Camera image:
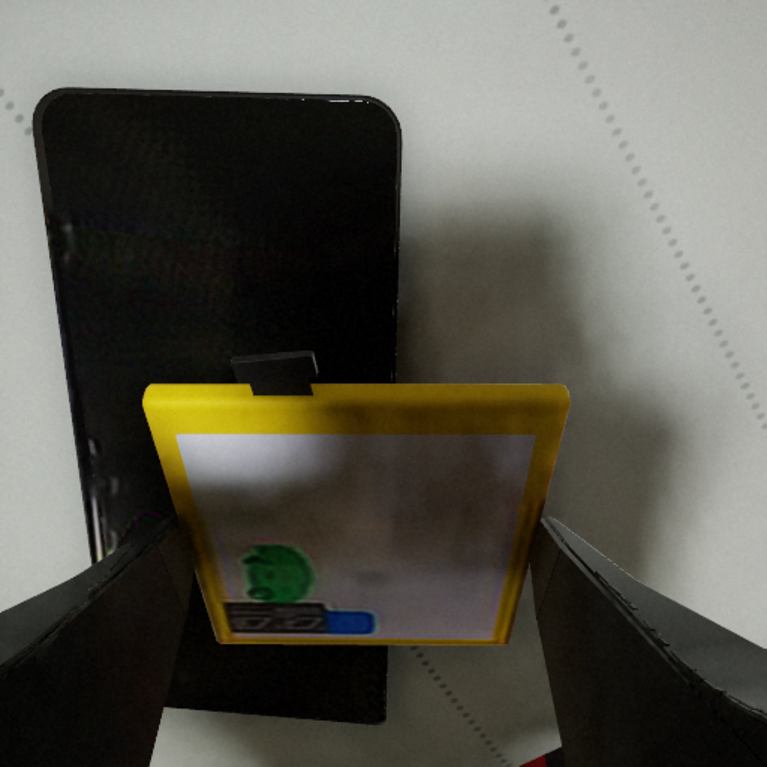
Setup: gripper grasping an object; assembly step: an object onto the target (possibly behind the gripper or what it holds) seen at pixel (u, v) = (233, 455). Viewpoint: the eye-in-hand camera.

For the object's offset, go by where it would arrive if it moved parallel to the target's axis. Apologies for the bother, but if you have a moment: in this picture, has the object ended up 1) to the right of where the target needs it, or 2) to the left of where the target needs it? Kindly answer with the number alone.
1

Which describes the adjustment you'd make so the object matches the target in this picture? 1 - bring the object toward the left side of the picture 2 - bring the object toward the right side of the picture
1

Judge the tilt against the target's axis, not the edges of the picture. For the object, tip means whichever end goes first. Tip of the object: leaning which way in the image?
Left

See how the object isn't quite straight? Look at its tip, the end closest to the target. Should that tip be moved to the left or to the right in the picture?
Right

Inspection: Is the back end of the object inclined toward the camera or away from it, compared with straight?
The back end is inclined 23.6° away from the camera.

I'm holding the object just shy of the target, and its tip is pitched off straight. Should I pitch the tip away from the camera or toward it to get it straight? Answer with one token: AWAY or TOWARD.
AWAY

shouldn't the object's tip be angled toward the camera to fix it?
no
